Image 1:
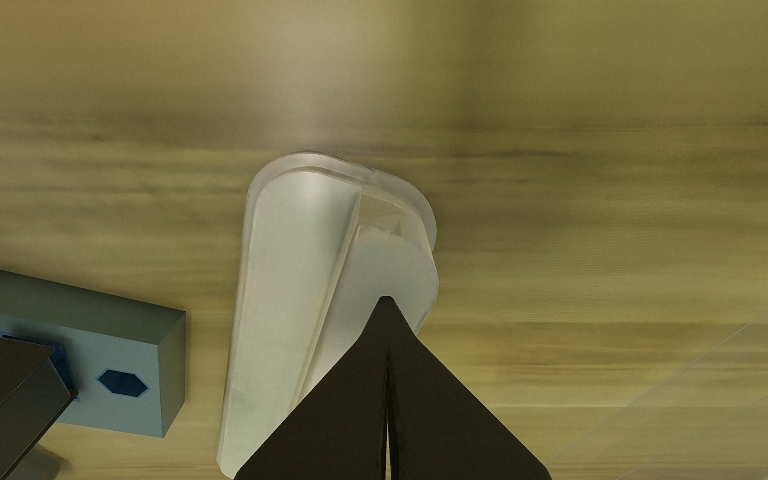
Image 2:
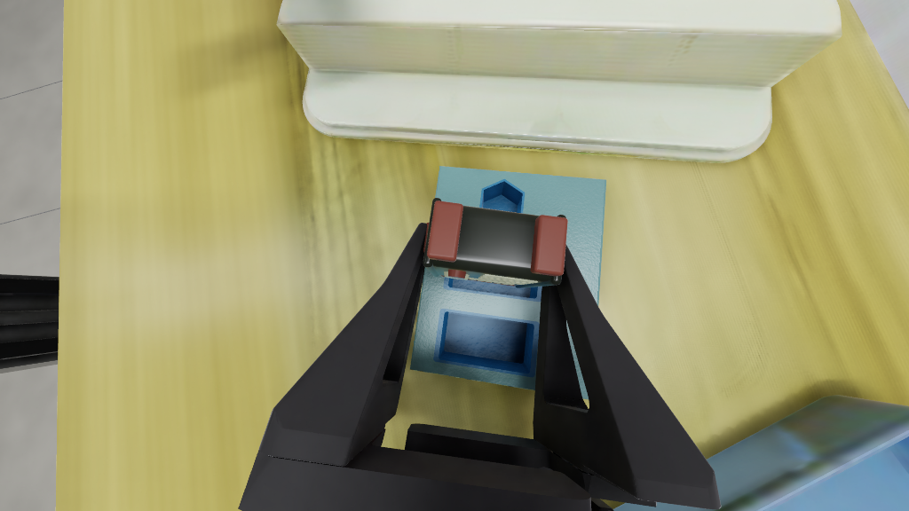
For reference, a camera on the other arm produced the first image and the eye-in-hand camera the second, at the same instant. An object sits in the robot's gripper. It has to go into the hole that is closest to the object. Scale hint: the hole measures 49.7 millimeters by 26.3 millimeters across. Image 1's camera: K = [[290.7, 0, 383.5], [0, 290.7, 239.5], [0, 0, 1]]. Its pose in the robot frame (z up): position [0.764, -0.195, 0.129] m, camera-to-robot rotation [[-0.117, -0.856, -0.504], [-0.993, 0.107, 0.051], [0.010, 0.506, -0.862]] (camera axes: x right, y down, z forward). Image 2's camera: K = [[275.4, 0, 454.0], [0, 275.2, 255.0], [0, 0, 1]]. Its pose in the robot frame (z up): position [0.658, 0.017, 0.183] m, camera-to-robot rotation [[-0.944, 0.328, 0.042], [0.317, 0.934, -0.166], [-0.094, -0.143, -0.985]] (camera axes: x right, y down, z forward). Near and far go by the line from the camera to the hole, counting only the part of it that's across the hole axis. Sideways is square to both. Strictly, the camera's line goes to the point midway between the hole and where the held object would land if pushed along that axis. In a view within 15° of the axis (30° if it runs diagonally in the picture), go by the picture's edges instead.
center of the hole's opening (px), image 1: (42, 369)
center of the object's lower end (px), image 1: (43, 364)
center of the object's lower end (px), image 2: (479, 260)
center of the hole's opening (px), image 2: (494, 269)
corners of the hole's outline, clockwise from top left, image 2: (454, 242), (541, 252), (536, 298), (447, 287)
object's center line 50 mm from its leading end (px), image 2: (492, 244)
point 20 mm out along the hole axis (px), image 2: (496, 266)
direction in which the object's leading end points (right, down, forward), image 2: [-0.01, 0.14, 0.99]
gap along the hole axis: 2.4 mm
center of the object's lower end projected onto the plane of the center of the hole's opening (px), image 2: (479, 260)
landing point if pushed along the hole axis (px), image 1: (47, 361)

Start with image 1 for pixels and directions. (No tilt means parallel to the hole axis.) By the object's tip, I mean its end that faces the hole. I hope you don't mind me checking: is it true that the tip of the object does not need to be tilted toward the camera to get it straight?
Yes

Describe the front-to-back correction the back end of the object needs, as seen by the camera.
Leaning toward the camera

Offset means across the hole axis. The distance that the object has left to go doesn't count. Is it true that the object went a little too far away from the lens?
No

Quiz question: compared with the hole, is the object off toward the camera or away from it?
Toward it

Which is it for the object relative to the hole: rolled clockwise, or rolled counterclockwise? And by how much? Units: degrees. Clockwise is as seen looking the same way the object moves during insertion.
clockwise, 0.2°

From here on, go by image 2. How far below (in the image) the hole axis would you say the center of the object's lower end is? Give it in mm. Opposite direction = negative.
-5.3

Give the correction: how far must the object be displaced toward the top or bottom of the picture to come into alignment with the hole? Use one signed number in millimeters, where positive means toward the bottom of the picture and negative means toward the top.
+5.3 mm
